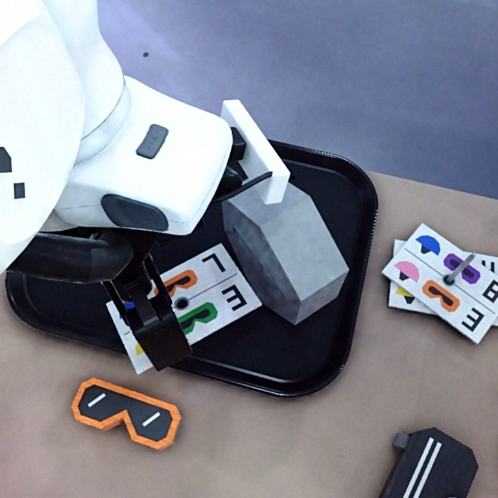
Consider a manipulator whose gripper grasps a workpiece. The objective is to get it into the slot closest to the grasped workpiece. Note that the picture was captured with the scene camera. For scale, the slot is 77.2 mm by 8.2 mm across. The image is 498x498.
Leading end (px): [240, 272]
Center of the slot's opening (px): [258, 261]
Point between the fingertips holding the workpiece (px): [157, 325]
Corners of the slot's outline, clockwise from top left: [232, 224], [285, 296], [285, 300], [232, 229]
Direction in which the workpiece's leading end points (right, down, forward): [0.87, -0.46, 0.18]

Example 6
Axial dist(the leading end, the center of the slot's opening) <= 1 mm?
No
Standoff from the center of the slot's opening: 15 mm
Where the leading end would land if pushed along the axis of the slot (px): [255, 263]
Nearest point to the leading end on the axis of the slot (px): [242, 271]

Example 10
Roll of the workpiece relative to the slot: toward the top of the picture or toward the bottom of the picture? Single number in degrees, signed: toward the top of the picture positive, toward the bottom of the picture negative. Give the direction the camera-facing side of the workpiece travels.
+13

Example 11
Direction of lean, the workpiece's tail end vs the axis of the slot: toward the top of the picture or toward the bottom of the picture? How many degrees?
4° up

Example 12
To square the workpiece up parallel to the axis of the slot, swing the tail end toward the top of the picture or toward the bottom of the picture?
Down

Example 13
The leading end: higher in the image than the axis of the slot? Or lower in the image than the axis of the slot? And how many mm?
0 mm

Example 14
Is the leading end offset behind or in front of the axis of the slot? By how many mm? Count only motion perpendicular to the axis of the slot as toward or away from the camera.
Hard to tell from this view: somewhere between 1 mm in front and 14 mm behind. I'd look again from closer, or from another side.

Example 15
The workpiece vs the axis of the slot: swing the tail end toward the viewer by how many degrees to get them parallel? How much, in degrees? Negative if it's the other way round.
+3
